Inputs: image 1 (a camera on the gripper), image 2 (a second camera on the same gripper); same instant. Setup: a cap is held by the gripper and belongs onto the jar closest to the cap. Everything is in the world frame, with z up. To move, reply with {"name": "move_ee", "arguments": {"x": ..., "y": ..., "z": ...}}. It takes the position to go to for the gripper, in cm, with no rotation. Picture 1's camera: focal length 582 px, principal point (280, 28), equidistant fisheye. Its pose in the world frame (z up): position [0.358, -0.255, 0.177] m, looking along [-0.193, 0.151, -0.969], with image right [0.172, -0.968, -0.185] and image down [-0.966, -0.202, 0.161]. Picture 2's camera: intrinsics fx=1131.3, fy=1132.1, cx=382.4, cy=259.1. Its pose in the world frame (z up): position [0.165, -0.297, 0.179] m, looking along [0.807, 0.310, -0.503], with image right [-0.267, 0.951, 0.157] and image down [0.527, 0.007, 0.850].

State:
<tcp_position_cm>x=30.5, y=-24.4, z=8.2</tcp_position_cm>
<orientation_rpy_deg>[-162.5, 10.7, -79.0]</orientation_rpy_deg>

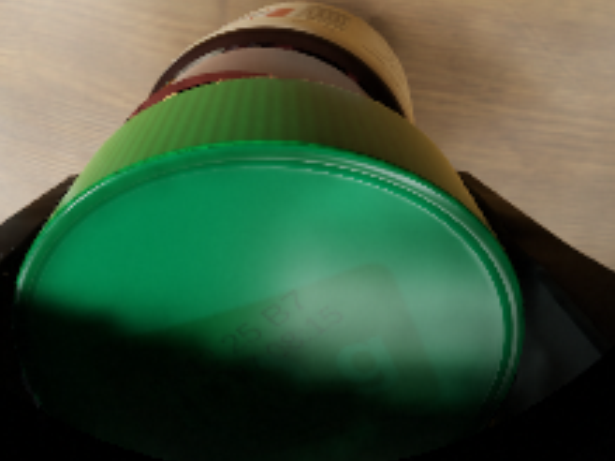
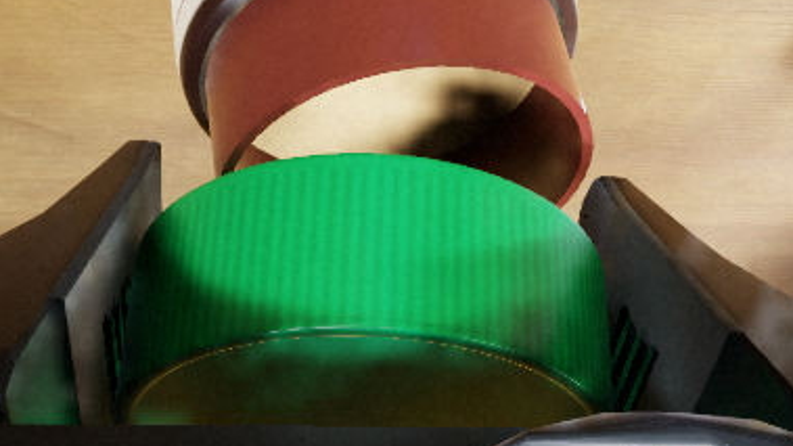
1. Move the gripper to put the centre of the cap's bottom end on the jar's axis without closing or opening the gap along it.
{"name": "move_ee", "arguments": {"x": 30.4, "y": -23.5, "z": 8.2}}
